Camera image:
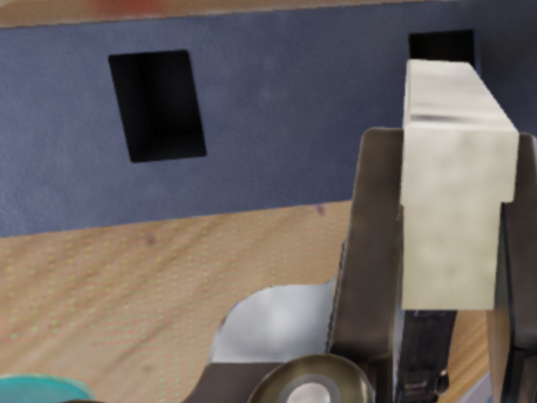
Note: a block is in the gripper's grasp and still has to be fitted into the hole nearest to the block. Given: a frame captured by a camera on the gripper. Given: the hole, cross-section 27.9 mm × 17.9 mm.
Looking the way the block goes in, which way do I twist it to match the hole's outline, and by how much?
Counterclockwise, 8°
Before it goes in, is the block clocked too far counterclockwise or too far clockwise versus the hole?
clockwise
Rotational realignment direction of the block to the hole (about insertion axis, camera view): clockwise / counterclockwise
counterclockwise
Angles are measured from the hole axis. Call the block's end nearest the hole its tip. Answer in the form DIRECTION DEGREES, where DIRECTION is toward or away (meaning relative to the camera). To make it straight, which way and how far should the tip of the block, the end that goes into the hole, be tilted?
toward 10
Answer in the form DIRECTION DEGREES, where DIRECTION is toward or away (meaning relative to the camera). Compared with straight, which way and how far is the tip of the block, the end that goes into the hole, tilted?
away 10
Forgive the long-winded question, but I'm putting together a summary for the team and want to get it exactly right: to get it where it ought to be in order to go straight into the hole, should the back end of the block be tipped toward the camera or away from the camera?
Away
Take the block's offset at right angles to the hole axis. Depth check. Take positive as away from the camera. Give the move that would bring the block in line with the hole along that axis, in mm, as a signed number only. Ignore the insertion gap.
-2.7
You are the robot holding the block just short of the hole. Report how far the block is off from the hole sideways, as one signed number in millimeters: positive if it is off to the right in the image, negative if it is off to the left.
-4.1 mm
